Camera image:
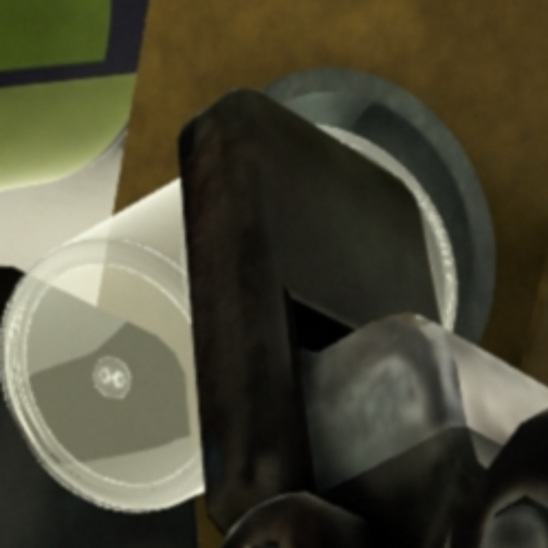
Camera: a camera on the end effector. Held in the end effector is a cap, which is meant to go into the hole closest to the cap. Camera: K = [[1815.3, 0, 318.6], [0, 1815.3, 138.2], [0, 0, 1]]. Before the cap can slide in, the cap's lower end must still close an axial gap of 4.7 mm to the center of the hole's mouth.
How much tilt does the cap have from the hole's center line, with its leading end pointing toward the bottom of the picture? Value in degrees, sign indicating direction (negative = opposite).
-6
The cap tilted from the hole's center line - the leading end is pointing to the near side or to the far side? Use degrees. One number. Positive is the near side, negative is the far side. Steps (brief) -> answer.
If it were straight, the cap would be seen about 36° from end-on
It's seen about 31° from end-on
Its tail end leans 36 - 31 = 5° to the near side, so its leading end points to the far side
Answer: -5
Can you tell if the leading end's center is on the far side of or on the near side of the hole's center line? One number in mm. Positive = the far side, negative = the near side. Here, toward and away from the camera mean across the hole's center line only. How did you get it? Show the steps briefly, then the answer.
Leading end at (316, 275), hole at (336, 247)
Gap along the axis ≈ 4.7 mm
Pushed straight in, it lands at (345, 266)
Its miss has a component of 3.2 px to the near side
Scale that way ≈ 8.99 px/mm
Offset = 3.2 / 8.99 = 0.4 mm
Answer: -0.4
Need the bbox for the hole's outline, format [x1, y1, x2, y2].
[213, 92, 473, 400]
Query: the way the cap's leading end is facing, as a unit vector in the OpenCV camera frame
[0.46, -0.16, 0.87]
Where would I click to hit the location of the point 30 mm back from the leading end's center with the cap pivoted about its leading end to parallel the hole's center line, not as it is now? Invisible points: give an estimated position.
(94, 337)
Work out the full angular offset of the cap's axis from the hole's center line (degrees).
8°
